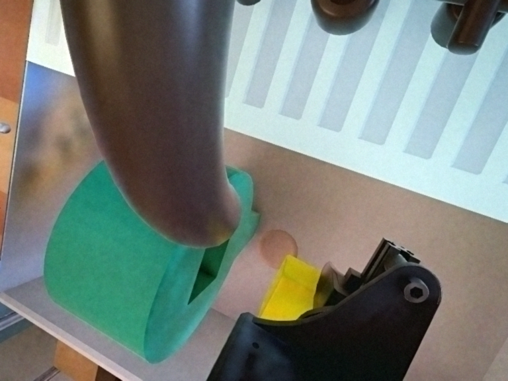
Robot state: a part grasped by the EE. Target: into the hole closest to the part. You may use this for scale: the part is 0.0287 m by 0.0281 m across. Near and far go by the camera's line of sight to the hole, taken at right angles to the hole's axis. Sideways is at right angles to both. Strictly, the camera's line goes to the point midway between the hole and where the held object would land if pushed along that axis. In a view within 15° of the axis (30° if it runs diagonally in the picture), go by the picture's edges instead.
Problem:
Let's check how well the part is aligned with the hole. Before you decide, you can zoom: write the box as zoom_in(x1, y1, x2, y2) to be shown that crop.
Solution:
zoom_in(140, 200, 320, 380)
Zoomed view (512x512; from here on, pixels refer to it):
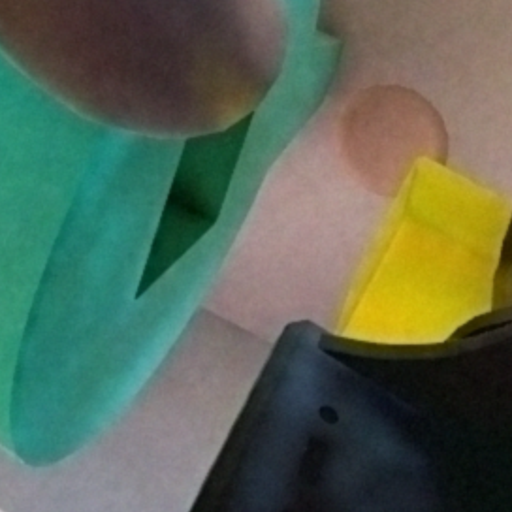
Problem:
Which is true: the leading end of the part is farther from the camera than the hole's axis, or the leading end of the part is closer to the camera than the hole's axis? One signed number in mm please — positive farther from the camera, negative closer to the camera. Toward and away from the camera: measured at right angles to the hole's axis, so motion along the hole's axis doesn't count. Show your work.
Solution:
Leading end at (375, 248), hole at (205, 178)
Gap along the axis ≈ 33.5 mm
Pushed straight in, it lands at (206, 166)
Its miss has a component of 4.9 px closer to the camera
Scale that way ≈ 1.44 px/mm
Offset = 4.9 / 1.44 = 3.4 mm
Answer: -3.4
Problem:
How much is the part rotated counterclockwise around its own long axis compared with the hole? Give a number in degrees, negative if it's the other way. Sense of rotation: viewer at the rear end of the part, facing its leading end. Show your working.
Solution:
Across its leading end, its midline runs from (339, 316) to (412, 179)
Matched to the hole, that would run from (340, 314) to (412, 180)
So it's rolled about 2° clockwise
Answer: -2
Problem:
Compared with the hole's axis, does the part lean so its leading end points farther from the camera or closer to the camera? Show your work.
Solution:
If it were straight, the part would be seen about 88° from end-on
It's seen about 94° from end-on
Its rear end leans 94 - 88 = 6° farther from the camera, so its leading end points closer to the camera
Answer: Closer
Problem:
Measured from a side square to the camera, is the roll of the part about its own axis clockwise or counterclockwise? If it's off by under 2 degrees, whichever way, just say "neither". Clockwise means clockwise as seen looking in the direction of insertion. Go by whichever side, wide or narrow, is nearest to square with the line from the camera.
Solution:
Counterclockwise
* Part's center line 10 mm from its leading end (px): (427, 278)
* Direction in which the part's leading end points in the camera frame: [-0.88, -0.45, 0.13]
